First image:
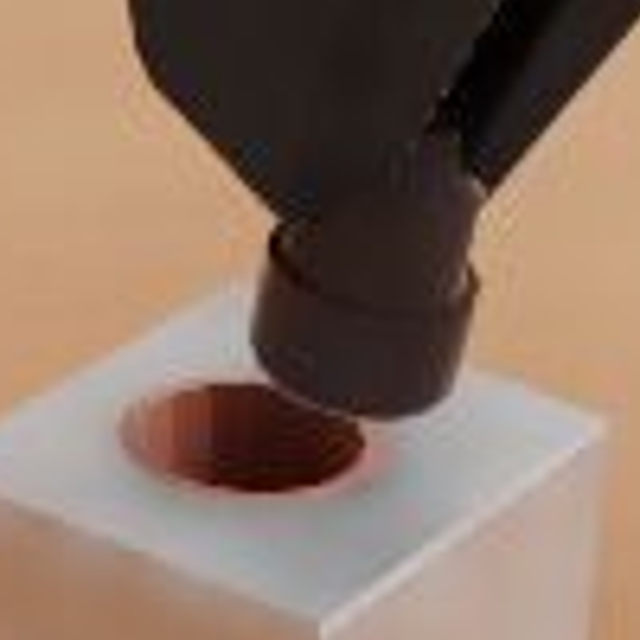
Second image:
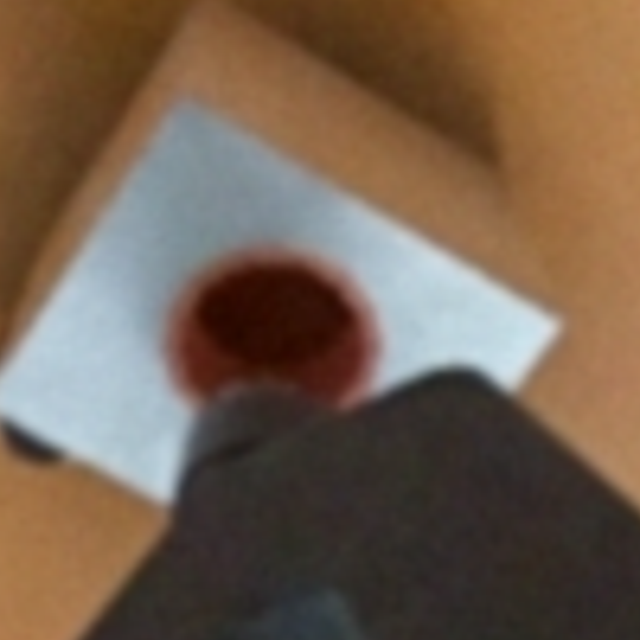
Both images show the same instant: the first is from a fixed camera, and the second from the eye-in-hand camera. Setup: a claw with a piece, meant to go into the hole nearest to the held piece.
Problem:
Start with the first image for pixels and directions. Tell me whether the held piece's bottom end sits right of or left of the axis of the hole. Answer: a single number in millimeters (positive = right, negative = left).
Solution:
4.0
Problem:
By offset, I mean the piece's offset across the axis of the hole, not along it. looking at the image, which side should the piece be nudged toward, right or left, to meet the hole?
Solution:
left
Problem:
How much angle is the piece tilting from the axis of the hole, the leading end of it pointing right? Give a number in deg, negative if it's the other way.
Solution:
-8
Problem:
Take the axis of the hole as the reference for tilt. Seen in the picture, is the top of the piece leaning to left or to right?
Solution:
right
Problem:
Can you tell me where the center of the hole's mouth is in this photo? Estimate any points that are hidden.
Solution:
(252, 436)
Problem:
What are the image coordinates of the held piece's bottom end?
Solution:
(349, 377)
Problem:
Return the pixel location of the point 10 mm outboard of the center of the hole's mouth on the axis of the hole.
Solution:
(260, 225)
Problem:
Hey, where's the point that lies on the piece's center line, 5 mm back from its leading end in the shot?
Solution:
(371, 276)
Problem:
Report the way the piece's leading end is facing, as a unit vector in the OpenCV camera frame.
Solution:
[-0.27, 0.76, 0.59]
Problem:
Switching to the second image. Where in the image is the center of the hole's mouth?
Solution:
(272, 348)
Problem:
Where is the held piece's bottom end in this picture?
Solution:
(268, 447)
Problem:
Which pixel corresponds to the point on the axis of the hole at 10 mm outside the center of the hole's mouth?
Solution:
(270, 439)
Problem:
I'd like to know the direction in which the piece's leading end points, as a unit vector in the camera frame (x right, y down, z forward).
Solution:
[0.00, -0.51, 0.86]
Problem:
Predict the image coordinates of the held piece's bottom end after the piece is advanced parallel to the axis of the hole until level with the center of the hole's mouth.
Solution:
(269, 417)
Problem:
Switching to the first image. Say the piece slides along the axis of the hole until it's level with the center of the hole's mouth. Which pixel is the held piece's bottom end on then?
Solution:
(345, 445)
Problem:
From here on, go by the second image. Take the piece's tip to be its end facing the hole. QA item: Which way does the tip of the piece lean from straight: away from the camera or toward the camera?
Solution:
The tip leans 8° toward the camera.
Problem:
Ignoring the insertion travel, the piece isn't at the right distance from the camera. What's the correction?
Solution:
Bring it closer to the camera.
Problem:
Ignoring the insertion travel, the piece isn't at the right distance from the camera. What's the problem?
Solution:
It's too far from the camera.
